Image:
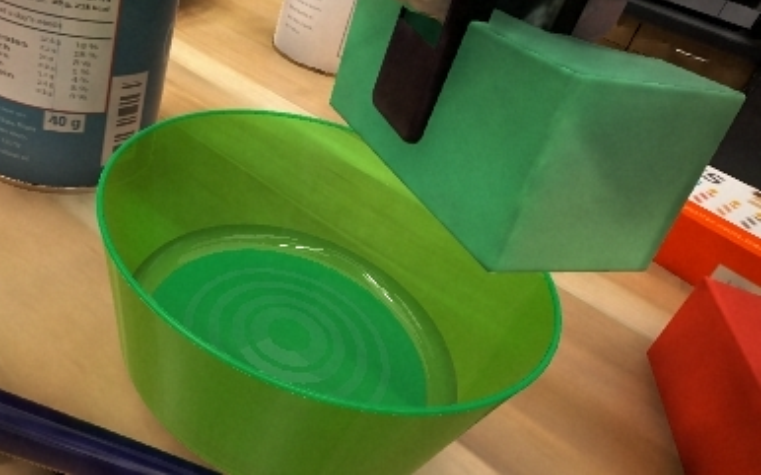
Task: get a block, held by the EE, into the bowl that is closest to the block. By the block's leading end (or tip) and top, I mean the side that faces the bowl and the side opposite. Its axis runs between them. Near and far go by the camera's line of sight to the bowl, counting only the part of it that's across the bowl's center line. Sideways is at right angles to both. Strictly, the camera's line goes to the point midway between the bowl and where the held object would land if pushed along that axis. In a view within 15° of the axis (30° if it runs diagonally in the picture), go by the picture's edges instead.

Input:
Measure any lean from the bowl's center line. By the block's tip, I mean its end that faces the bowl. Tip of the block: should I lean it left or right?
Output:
Left.
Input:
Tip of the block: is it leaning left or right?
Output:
Right.
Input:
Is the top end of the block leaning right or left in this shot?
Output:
Left.
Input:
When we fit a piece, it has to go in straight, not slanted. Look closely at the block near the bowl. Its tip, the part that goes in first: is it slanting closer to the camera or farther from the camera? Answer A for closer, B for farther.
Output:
A
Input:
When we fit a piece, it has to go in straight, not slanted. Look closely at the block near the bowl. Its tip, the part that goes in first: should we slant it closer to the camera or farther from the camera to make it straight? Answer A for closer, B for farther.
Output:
B
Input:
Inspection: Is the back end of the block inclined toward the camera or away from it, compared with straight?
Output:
The back end is inclined 3° away from the camera.
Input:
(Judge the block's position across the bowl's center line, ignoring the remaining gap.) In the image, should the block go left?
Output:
Yes
